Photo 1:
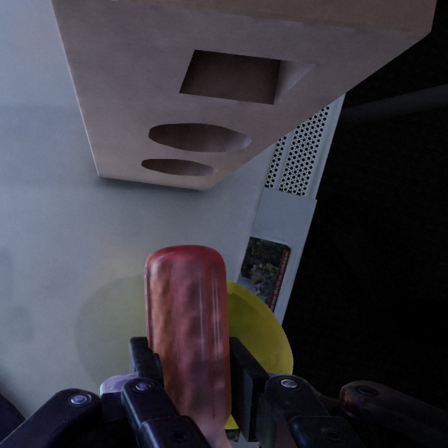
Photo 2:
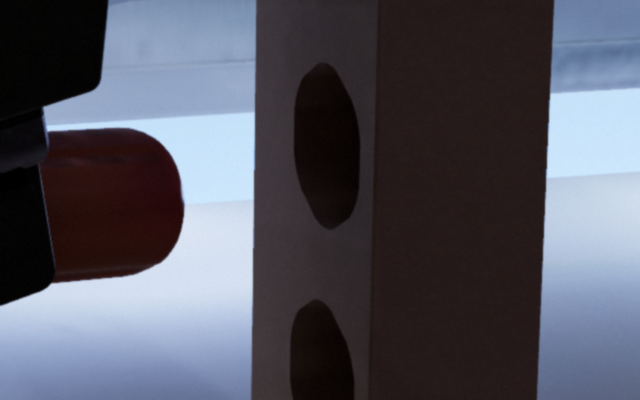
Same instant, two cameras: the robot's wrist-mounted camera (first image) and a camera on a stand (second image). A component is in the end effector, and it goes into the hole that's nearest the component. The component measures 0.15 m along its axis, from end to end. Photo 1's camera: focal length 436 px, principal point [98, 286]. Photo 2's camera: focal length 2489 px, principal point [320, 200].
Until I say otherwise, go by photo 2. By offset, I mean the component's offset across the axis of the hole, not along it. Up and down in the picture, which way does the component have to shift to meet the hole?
Up

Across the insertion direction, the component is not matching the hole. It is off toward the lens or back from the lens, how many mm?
Back from the lens, 0.7 mm.

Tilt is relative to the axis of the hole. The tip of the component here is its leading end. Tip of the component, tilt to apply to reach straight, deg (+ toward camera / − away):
11.5°

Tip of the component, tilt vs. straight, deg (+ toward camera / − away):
-11.5°
